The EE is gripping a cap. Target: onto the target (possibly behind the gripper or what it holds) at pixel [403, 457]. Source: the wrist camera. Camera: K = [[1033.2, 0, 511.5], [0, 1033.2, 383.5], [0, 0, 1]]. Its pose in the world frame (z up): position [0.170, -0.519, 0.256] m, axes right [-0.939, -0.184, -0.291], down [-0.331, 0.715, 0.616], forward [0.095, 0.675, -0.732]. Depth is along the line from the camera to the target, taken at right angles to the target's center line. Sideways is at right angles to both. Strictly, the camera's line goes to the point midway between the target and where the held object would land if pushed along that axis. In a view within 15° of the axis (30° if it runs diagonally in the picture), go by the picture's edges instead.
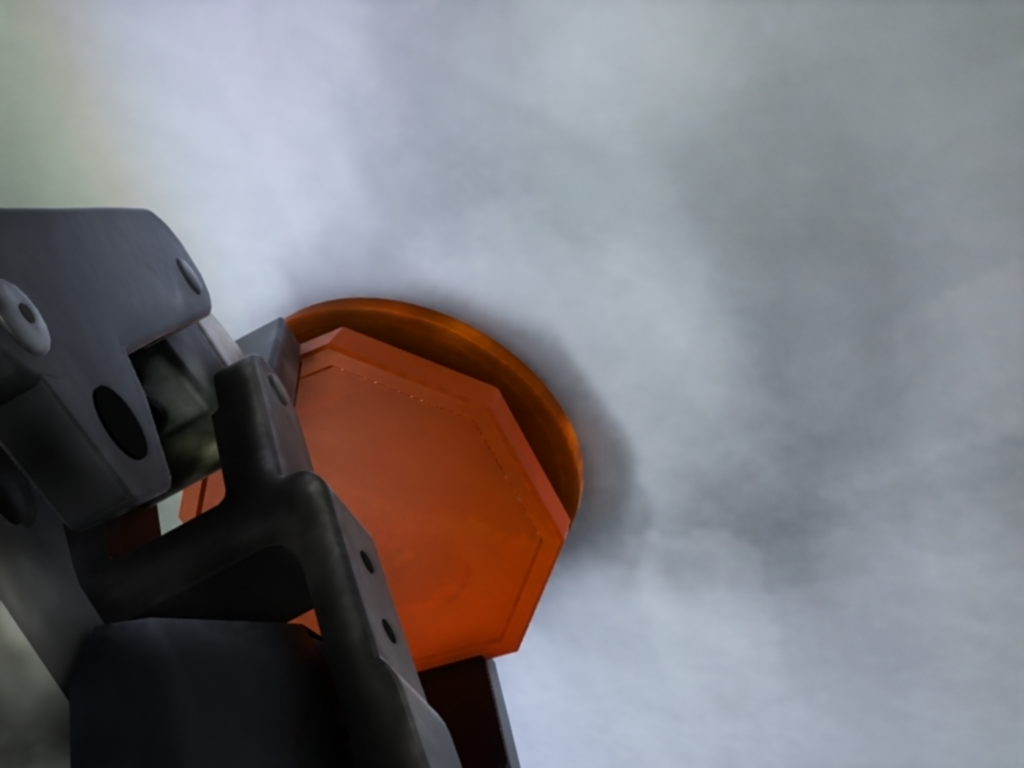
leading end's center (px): [376, 506]
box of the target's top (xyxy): [240, 307, 579, 579]
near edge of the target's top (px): [469, 337]
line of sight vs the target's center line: 49°
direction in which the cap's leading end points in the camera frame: [0.20, -0.45, 0.87]
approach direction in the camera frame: [0.29, -0.62, 0.73]
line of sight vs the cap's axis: 39°
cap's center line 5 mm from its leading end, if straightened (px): [364, 527]
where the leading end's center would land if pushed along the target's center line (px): [404, 455]
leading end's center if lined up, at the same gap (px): [375, 507]
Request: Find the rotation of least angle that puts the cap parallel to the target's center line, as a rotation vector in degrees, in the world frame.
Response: [-13, 3, 0]
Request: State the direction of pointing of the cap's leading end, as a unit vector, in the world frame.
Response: [0.04, 0.23, -0.97]
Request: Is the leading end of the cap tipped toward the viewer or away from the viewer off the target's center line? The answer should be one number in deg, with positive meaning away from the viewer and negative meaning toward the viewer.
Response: 14
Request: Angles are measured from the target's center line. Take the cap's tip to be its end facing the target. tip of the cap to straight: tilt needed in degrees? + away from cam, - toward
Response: -14°
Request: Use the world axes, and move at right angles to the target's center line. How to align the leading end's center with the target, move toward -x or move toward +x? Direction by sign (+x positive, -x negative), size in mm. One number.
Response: 0.1
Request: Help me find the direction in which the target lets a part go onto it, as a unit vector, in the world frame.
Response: [0.00, 0.00, -1.00]
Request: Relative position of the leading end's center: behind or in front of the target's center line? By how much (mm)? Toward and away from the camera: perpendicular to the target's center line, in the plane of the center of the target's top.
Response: 0.3 mm in front
